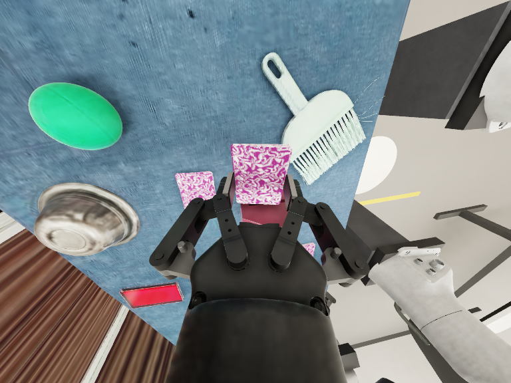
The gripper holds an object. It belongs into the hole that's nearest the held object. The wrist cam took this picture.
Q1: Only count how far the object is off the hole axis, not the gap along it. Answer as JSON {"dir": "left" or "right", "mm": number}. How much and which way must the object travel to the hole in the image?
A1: {"dir": "right", "mm": 14.8}
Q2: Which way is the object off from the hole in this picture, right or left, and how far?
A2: Left, 14.8 mm
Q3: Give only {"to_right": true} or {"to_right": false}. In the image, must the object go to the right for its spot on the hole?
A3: {"to_right": true}
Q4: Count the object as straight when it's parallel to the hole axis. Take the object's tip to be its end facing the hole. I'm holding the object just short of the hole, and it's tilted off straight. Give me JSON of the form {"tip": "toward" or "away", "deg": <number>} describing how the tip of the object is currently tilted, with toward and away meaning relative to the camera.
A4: {"tip": "away", "deg": 5}
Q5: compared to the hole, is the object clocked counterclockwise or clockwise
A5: clockwise
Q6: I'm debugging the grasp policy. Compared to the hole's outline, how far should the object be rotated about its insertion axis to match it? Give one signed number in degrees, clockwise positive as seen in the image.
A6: -10°
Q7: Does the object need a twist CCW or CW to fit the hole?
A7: It needs a 10° twist CCW.
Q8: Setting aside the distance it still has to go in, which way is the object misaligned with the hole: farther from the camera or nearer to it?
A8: Nearer
